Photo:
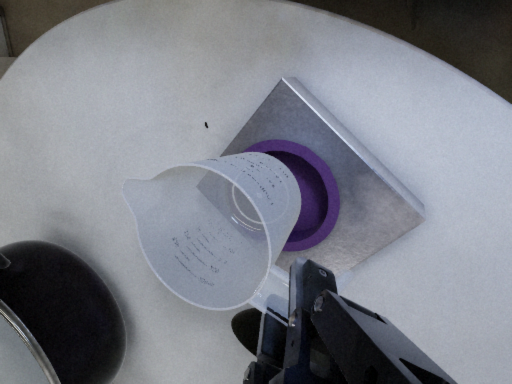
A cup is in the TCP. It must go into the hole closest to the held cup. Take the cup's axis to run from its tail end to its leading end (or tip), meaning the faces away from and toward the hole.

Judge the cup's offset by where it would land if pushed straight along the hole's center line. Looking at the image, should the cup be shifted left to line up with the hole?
No
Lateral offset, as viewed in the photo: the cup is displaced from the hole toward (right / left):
Left
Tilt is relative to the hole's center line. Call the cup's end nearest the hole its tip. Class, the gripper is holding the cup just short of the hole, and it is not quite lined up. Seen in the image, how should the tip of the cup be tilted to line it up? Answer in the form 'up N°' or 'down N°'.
up 3°
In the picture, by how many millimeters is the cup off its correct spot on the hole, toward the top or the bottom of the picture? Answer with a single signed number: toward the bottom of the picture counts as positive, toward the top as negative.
-3 mm
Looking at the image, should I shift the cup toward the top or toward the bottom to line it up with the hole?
Shift it toward the bottom of the image.
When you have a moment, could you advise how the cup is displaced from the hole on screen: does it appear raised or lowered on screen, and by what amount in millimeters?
Raised, 3 mm
